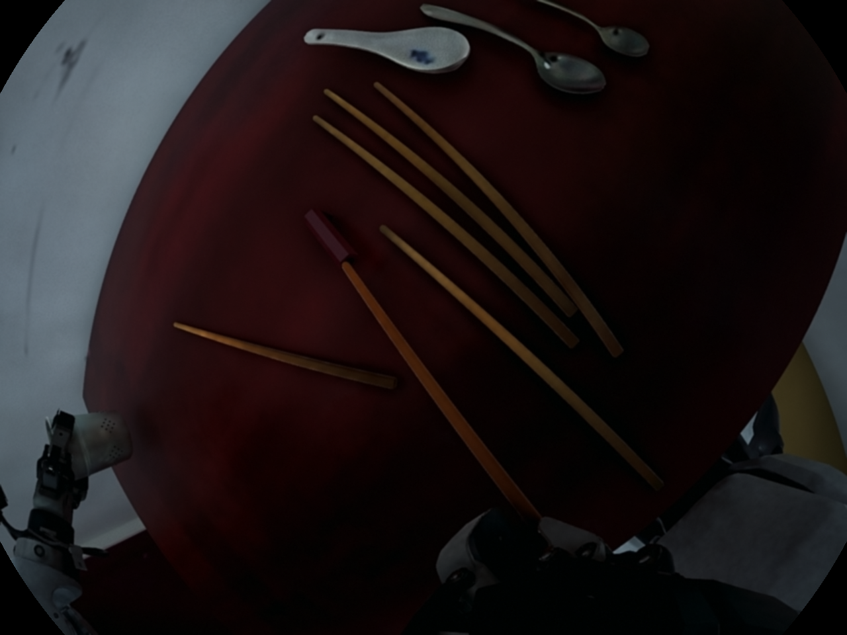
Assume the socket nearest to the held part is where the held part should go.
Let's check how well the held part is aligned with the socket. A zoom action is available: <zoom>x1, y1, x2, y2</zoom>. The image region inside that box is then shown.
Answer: <zoom>300, 220, 400, 320</zoom>
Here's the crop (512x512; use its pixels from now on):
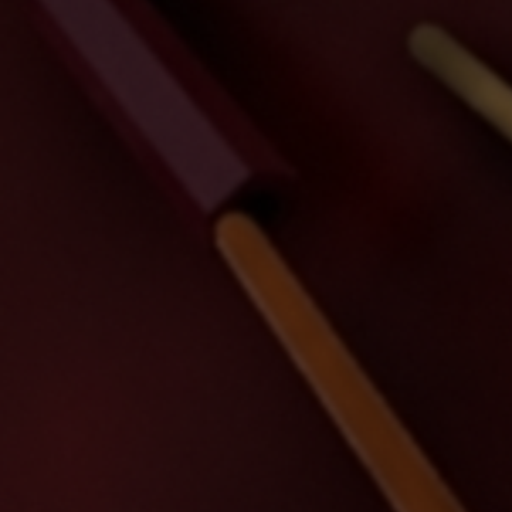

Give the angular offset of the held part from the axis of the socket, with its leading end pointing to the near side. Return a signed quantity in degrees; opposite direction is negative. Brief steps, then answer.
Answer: If it were straight, the held part would be seen about 52° from end-on
It's seen about 55° from end-on
Its tail end leans 55 - 52 = 3° to the far side, so its leading end points to the near side
Answer: 3

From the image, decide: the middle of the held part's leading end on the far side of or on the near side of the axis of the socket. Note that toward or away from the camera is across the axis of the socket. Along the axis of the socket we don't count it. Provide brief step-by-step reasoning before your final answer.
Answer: Leading end at (228, 223), socket at (253, 213)
Gap along the axis ≈ 2.1 mm
Pushed straight in, it lands at (219, 210)
Its miss has a component of 24.1 px to the near side
Scale that way ≈ 5.65 px/mm
Offset = 24.1 / 5.65 = 4.3 mm
Answer: near side

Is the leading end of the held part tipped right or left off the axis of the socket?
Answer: right

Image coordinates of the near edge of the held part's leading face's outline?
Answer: (221, 214)

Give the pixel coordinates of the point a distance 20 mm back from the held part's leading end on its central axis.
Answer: (322, 358)

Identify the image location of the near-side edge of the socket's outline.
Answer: (242, 199)

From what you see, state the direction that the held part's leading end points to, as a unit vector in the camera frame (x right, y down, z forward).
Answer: [-0.58, -0.75, 0.32]

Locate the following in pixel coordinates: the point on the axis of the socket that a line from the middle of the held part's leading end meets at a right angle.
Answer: (263, 226)
